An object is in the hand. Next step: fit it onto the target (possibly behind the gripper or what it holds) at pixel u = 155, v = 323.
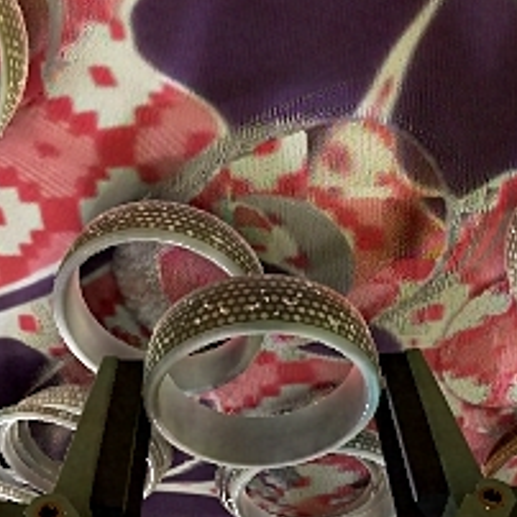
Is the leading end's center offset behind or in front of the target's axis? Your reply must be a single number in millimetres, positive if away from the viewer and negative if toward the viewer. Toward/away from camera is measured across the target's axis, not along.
1.4
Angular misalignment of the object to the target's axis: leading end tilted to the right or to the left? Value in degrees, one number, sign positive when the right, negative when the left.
-5
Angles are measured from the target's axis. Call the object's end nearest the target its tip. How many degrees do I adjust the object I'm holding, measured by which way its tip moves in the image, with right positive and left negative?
5°
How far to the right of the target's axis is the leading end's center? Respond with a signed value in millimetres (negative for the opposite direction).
31.7
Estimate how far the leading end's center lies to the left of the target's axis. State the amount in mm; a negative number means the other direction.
-31.7
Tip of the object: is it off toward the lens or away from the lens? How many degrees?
Toward the lens, 5°
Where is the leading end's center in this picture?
[260, 356]
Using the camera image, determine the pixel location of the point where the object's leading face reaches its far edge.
[243, 421]
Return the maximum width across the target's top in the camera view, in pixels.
216
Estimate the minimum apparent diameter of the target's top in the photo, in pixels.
164
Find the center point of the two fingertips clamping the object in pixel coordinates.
[262, 367]
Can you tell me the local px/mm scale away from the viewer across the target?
2.6
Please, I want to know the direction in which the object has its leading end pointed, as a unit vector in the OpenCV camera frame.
[-0.02, -0.52, 0.85]
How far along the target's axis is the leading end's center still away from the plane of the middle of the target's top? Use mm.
5.6 mm
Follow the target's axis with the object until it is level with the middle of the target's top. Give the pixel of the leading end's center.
[261, 343]
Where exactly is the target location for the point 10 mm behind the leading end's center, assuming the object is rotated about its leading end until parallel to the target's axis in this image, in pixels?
[259, 380]
